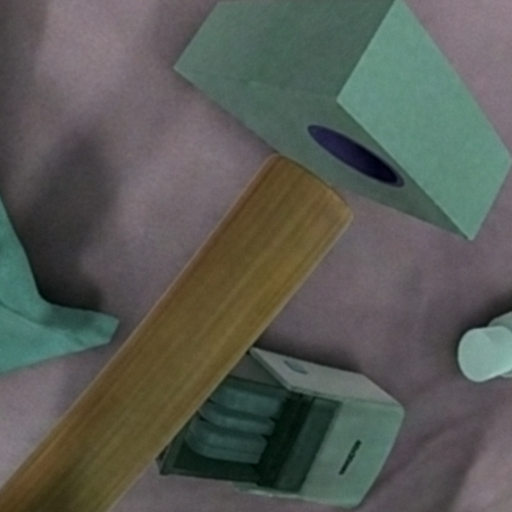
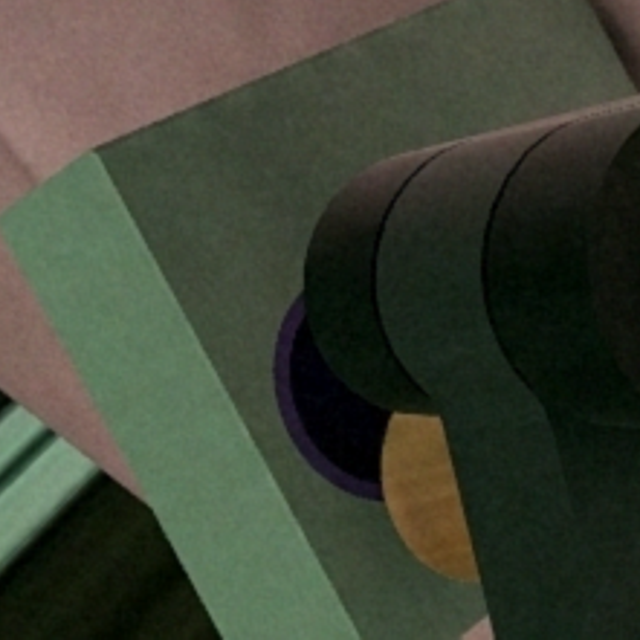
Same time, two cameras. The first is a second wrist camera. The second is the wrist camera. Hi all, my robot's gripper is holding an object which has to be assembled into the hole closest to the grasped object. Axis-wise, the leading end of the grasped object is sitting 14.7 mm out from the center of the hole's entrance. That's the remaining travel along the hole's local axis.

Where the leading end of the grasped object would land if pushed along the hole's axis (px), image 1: (343, 135)
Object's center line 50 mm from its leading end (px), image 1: (195, 334)

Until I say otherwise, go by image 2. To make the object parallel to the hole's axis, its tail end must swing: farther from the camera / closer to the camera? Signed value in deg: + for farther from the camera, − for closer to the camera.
-4

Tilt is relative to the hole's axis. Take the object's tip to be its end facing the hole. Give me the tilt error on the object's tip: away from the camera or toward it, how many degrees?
Toward the camera, 4°
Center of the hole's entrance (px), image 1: (355, 157)
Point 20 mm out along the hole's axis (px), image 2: (469, 343)

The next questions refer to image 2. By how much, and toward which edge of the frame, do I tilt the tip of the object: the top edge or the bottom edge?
4° toward the bottom edge
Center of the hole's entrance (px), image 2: (384, 378)

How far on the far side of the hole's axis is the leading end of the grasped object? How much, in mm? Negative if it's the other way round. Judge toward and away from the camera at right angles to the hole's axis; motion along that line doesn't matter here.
-3.7

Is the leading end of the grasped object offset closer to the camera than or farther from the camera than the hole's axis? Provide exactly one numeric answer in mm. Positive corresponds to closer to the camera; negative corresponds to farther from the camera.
3.7
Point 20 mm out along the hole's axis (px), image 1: (319, 216)
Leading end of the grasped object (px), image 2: (461, 473)
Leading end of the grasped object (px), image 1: (314, 182)

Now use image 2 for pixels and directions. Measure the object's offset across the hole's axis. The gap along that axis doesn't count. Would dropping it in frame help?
No

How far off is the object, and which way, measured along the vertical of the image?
14.9 mm toward the bottom
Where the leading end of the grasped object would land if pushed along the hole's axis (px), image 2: (398, 494)
